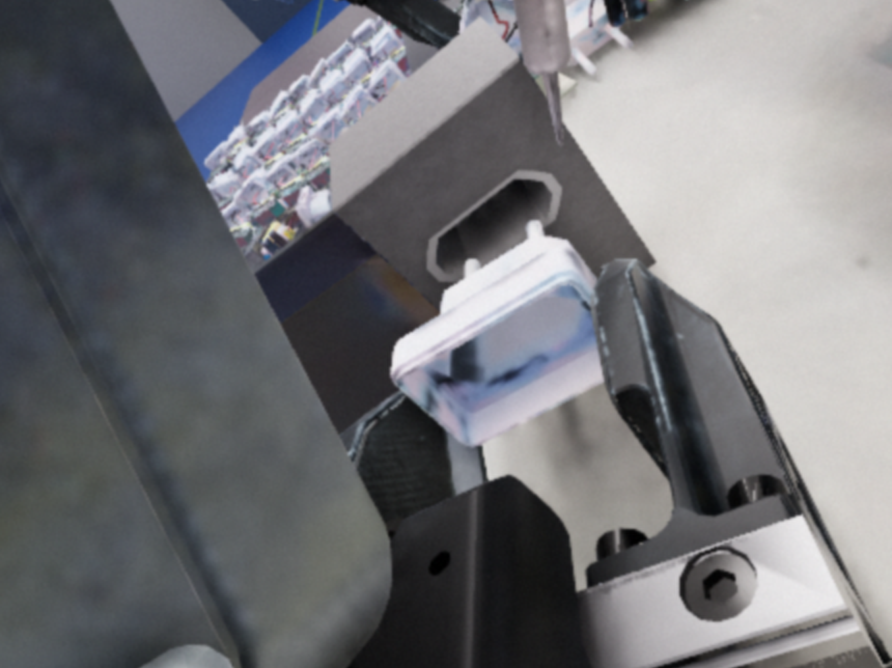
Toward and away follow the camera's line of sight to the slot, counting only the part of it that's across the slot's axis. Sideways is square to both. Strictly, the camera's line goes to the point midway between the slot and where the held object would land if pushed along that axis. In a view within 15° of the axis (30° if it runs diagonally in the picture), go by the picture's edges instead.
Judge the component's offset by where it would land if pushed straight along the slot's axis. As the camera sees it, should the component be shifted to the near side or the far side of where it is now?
the far side
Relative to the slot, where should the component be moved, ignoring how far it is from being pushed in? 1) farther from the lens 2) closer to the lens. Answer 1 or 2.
1
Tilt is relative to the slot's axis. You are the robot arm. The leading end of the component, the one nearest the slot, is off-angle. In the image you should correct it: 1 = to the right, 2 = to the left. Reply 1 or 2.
2
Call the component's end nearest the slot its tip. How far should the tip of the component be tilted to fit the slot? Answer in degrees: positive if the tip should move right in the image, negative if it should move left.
-9.9°
